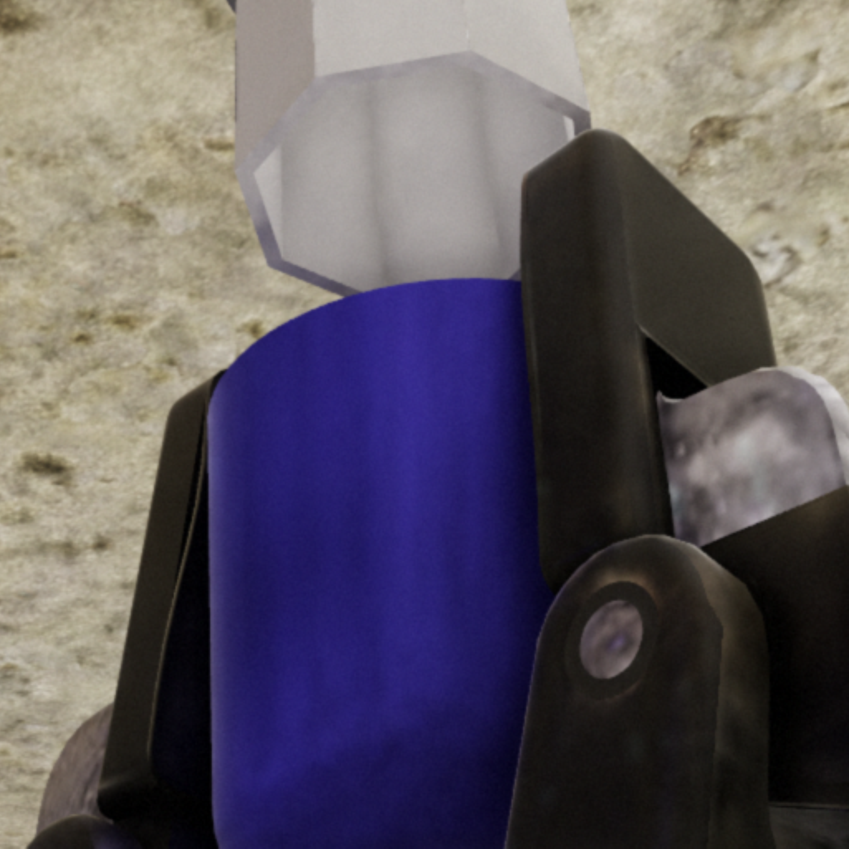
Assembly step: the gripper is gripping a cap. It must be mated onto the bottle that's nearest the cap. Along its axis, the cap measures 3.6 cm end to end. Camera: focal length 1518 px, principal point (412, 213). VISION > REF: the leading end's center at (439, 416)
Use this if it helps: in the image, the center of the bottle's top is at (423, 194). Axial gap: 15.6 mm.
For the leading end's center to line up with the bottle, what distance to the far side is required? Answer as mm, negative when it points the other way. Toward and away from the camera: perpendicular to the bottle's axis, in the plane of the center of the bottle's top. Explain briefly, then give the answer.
Leading end at (439, 416), bottle at (423, 194)
Gap along the axis ≈ 15.6 mm
Pushed straight on, it lands at (423, 267)
Its miss has a component of 73.2 px to the far side
Scale that way ≈ 8.17 px/mm
Offset = 73.2 / 8.17 = 9.0 mm
Final answer: -9.0
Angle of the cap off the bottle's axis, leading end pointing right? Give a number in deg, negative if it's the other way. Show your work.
Leading end at (439, 416)
30 mm back along its center line: (482, 806)
If it were straight, that would be at (479, 792)
The difference has a component of 1.8 px right
At about 15.29 px/mm, that's 1.8 / 15.29 = 0.1 mm
Its tail end leans asin(0.1 / 30) = 0° that way
Final answer: 0
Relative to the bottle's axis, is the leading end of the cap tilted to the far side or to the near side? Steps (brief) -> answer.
If it were straight, the cap would be seen about 54° from end-on
It's seen about 59° from end-on
Its tail end leans 59 - 54 = 5° to the far side, so its leading end points to the near side
Final answer: Near side
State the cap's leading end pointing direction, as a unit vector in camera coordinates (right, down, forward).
[-0.08, -0.77, 0.63]
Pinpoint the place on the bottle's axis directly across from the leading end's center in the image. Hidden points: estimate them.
(440, 344)
